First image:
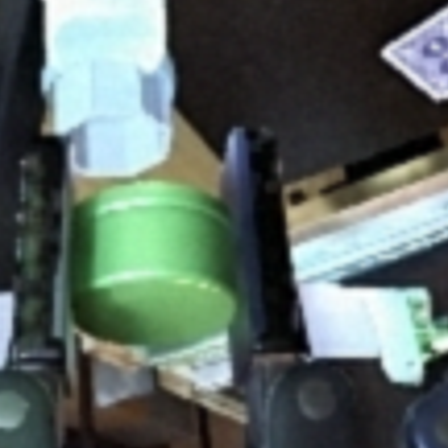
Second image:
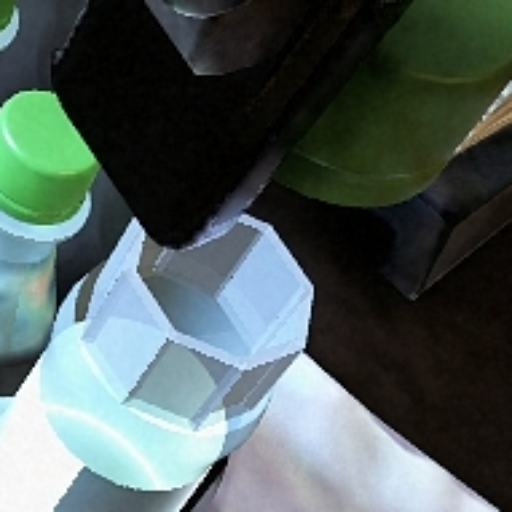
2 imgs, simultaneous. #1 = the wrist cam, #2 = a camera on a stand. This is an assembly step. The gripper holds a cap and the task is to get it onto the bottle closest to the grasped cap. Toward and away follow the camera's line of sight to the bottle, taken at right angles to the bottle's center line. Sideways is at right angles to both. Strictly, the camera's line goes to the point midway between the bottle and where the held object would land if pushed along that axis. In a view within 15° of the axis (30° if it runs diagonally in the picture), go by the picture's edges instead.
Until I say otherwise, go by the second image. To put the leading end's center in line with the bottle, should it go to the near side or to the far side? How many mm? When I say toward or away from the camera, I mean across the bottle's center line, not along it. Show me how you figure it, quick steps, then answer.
The second image: leading end at (319, 90), bottle at (221, 279)
The first image: leading end at (150, 227), bottle at (113, 145)
Let g be the gap along the axis, d the offset away from the second image's camera, and s the offset to the right in the second image
s ≈ -2.6 mm
In the second image it looks 19.6 mm out along the axis: 0.72 g + 0.69 d + 0.01 s = 19.6
In the first image it looks 14.0 mm out along the axis: 0.81 g - 0.22 d + 0.55 s = 14.0
Solving: g = 20.9 mm, d = 6.7 mm
=> Near side, 6.7 mm
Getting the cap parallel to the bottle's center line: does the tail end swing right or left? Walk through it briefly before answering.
Leading end at (319, 90)
10 mm back along its center line: (369, 12)
If it were straight, that would be at (373, 11)
The difference has a component of 3.4 px left
At about 11.31 px/mm, that's 3.4 / 11.31 = 0.3 mm
Its tail end leans asin(0.3 / 10) = 2° that way, so its leading end points right
=> Right
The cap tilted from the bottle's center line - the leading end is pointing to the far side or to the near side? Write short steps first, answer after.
If it were straight, the cap would be seen about 54° from end-on
It's seen about 51° from end-on
Its tail end leans 54 - 51 = 3° to the near side, so its leading end points to the far side
=> Far side
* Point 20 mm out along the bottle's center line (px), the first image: (119, 239)
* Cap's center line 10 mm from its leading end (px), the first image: (151, 281)
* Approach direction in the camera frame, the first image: [-0.09, -0.77, 0.64]
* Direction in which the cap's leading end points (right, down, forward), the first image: [-0.03, -0.76, 0.65]
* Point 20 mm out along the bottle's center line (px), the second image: (313, 149)
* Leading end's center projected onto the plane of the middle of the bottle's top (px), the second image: (225, 228)
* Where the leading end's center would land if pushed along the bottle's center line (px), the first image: (140, 127)
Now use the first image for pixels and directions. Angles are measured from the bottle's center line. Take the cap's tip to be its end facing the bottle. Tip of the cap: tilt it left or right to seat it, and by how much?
Left by 3°
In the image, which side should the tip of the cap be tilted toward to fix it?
Left
